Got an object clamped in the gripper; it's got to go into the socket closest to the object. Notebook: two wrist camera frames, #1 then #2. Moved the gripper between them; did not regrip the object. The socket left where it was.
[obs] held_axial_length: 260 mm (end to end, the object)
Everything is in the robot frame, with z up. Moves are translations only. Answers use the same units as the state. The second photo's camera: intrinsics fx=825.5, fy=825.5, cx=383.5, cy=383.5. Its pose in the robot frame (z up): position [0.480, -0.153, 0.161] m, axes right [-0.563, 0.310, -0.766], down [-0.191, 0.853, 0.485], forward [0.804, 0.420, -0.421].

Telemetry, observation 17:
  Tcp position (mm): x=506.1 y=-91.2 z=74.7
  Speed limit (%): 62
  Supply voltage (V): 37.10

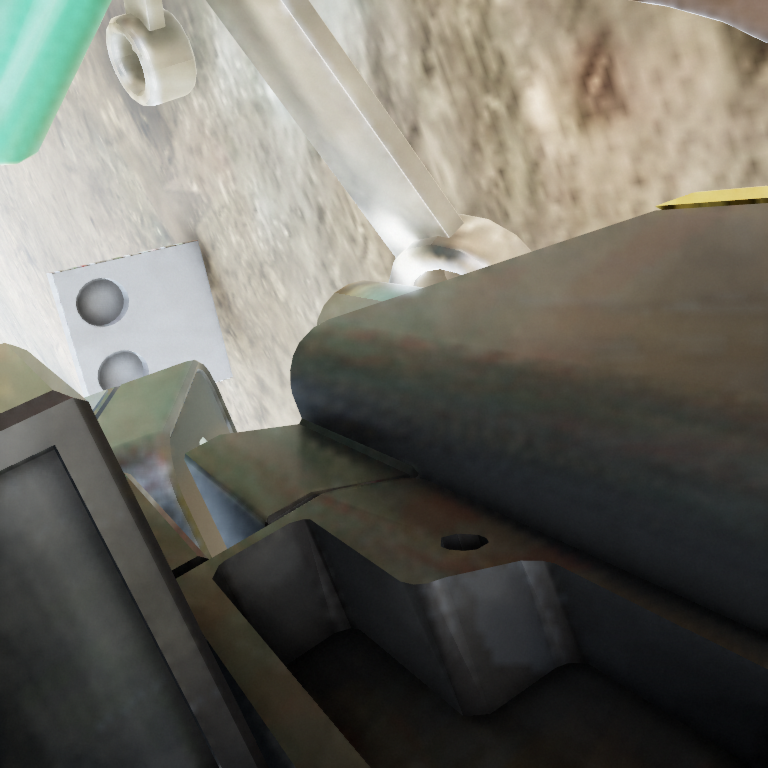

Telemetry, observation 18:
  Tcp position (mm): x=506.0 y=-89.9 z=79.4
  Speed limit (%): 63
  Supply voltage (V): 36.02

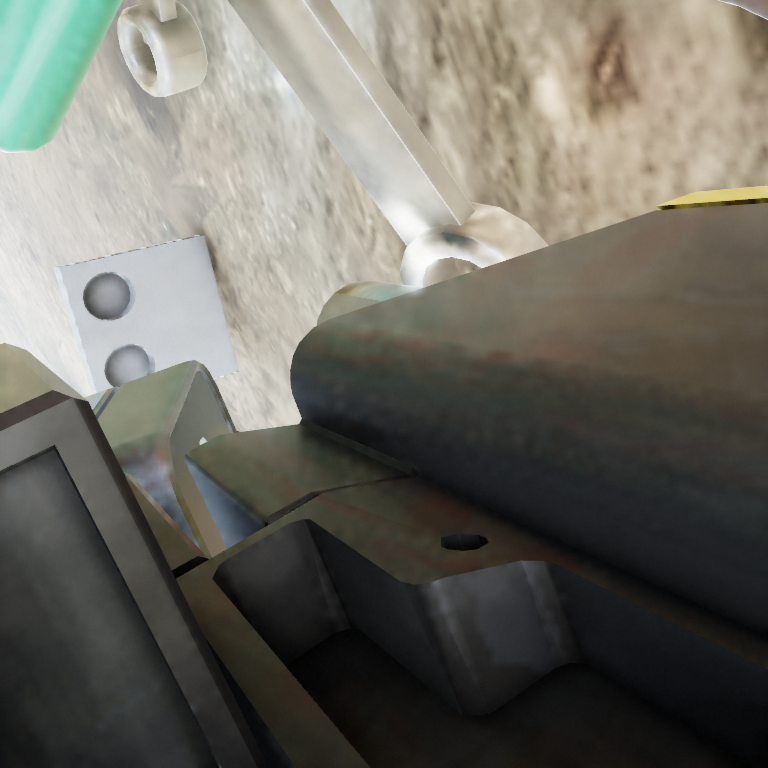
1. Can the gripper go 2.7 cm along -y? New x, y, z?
x=506.0 y=-116.9 z=79.4
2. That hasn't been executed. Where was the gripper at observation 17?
x=506.1 y=-91.2 z=74.7
